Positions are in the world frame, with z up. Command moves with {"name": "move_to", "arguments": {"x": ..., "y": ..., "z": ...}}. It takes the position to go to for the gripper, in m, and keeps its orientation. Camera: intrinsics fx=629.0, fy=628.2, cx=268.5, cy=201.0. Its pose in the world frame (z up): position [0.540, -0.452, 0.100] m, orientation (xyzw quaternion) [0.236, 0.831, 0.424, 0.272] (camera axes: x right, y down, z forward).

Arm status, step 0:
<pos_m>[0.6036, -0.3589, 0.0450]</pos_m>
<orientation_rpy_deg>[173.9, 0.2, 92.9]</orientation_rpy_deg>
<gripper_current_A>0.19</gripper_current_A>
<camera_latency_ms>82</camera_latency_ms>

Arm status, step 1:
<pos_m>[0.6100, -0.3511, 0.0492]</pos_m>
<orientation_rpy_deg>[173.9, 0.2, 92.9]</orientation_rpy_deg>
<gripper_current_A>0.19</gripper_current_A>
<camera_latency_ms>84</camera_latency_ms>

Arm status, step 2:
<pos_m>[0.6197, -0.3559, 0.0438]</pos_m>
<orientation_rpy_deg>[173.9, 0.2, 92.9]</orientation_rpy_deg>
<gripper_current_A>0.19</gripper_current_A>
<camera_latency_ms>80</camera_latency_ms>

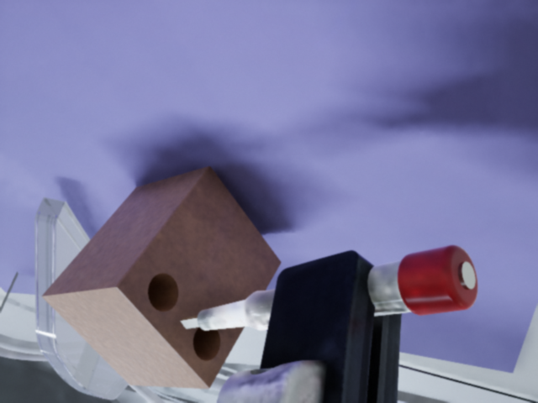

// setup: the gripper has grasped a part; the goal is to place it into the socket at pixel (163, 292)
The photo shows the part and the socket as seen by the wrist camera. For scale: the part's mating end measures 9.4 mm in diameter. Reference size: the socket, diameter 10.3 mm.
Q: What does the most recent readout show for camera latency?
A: 80 ms

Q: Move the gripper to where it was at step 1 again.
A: {"name": "move_to", "arguments": {"x": 0.6100, "y": -0.3511, "z": 0.0492}}
